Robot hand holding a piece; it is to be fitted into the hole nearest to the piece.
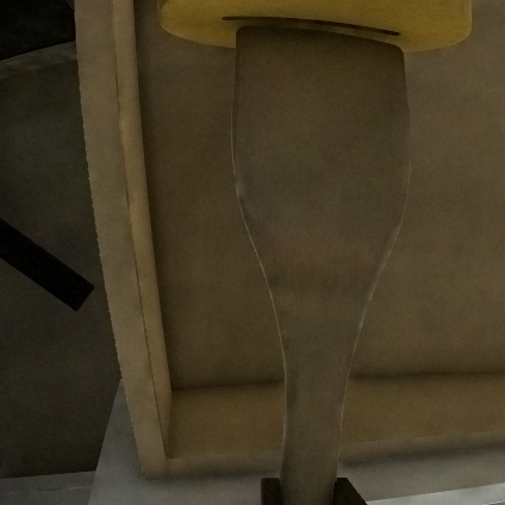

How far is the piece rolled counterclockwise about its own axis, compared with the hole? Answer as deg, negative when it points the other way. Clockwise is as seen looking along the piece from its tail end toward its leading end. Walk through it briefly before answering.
Across its leading end, its midline runs from (243, 24) to (395, 44)
Matched to the hole, that would run from (244, 22) to (394, 46)
So it's rolled about 3° counterclockwise
Answer: 3

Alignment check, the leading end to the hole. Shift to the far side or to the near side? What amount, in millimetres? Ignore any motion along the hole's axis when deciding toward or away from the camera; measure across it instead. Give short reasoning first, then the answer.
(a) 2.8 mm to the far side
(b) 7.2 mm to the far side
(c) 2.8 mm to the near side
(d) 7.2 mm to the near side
Leading end at (322, 31), hole at (315, 21)
Gap along the axis ≈ 1.6 mm
Pushed straight in, it lands at (322, 27)
Its miss has a component of 5.5 px to the far side
Scale that way ≈ 0.76 px/mm
Offset = 5.5 / 0.76 = 7.2 mm
Answer: d

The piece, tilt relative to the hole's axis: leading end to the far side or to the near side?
far side

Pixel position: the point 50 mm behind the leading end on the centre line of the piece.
(324, 149)

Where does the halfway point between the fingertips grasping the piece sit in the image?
(304, 498)

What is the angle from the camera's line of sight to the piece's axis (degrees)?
57 degrees

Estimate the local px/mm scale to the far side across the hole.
0.8
